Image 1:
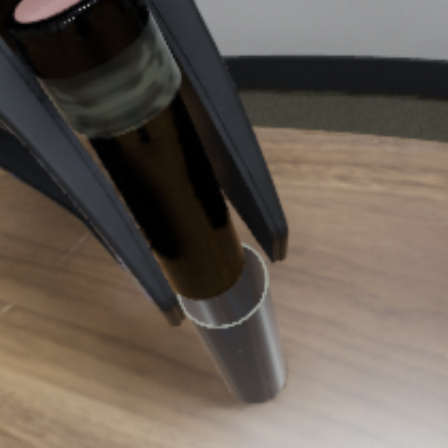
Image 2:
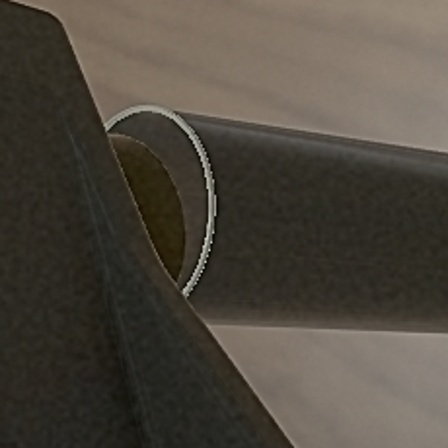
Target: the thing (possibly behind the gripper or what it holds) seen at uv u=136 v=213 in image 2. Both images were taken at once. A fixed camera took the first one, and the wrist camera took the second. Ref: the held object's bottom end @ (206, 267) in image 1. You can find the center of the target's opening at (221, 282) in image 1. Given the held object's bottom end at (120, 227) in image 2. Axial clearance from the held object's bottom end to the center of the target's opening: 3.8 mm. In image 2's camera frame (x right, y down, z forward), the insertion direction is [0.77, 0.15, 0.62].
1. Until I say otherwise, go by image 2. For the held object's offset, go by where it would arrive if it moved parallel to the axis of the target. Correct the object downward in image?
No
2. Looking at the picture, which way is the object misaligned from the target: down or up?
Down
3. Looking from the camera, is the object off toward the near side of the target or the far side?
Near side
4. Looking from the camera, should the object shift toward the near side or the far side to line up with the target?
Far side
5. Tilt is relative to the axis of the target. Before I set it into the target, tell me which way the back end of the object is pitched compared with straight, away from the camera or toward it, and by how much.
Toward the camera by 4°
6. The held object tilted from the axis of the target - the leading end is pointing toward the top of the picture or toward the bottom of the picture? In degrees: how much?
up, 9 degrees
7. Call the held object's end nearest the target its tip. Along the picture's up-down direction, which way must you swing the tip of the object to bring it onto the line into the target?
Downward
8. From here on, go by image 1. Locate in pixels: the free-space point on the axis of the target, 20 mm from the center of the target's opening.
(198, 228)
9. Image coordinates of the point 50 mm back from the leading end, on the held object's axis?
(97, 52)
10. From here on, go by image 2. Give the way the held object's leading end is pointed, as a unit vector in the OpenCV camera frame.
[0.73, 0.00, 0.68]
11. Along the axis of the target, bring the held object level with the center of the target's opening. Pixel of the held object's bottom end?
(154, 230)
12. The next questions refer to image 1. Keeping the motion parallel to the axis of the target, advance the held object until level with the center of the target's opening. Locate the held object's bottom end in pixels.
(210, 276)
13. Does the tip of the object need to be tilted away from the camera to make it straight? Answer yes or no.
yes
